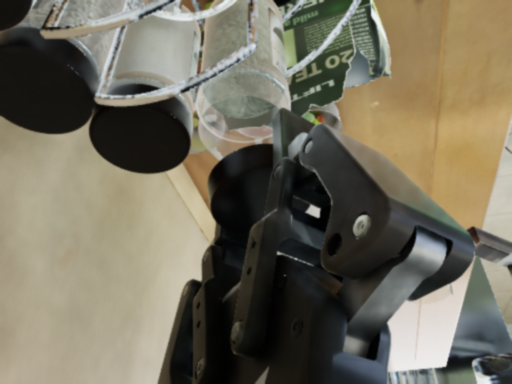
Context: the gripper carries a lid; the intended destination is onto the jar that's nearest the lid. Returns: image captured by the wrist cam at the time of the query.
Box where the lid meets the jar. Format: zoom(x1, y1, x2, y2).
zoom(160, 50, 380, 270)
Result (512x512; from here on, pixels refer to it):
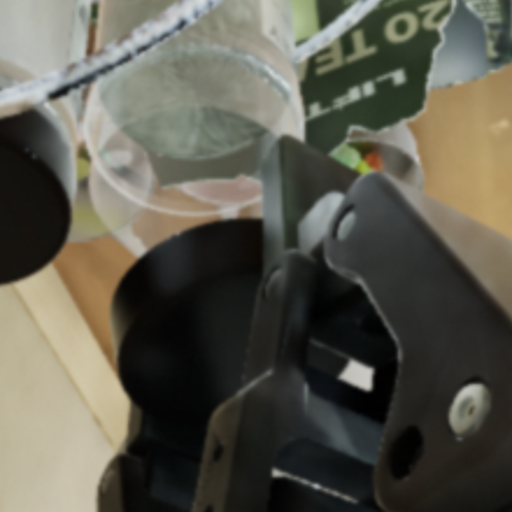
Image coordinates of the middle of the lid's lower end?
x=228, y=306
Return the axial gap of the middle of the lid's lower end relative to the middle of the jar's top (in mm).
33.2
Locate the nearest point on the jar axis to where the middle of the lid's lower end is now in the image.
x=194, y=263
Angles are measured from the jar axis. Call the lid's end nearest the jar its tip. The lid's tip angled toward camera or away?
away
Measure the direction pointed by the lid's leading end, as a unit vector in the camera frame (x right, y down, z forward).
[-0.18, -0.74, 0.65]
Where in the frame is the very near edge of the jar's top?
x=192, y=47
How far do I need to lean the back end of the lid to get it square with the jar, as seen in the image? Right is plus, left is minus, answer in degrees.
-9.5°
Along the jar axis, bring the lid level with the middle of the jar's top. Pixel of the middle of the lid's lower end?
x=225, y=184
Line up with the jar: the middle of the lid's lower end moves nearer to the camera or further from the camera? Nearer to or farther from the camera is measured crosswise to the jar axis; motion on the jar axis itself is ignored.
Nearer
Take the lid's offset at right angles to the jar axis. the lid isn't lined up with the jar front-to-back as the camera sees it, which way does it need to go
forward, toward the camera
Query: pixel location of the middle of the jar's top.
x=194, y=140
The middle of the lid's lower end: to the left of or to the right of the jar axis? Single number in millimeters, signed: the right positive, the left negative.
6.1
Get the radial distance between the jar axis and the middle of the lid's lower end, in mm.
13.3
